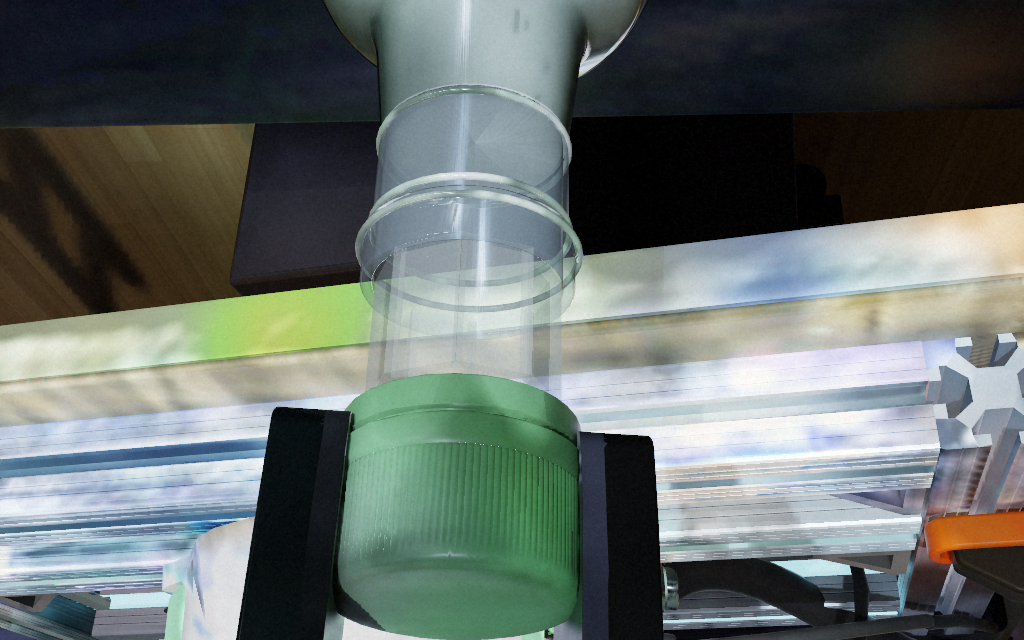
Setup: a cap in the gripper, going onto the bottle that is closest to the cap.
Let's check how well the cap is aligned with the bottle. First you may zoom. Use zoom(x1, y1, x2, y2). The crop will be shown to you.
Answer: zoom(270, 250, 660, 640)
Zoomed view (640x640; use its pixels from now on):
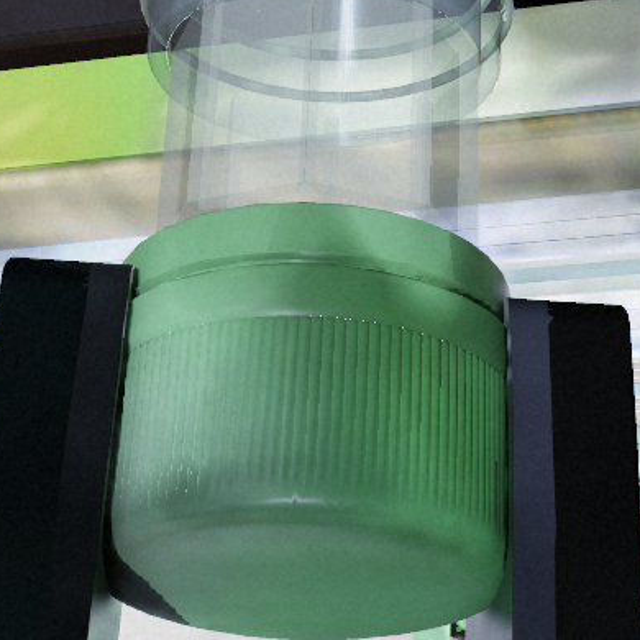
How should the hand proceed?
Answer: Swing the cap's tail end 4 degrees away from the viewer, pivoting on its leading end. Then push it straight on.
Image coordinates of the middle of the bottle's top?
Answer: (315, 252)
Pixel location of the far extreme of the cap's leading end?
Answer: (309, 376)
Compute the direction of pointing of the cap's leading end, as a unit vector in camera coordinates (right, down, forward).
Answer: [0.01, -0.85, 0.53]
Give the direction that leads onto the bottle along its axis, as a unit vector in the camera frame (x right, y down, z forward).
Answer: [0.02, -0.88, 0.47]
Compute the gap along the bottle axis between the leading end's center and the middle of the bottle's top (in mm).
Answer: 3 mm
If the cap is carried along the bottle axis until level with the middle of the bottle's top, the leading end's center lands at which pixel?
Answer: (315, 253)
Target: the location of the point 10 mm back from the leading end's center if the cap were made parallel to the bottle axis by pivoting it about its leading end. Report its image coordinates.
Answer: (306, 449)
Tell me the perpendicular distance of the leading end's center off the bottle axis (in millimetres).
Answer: 0 mm
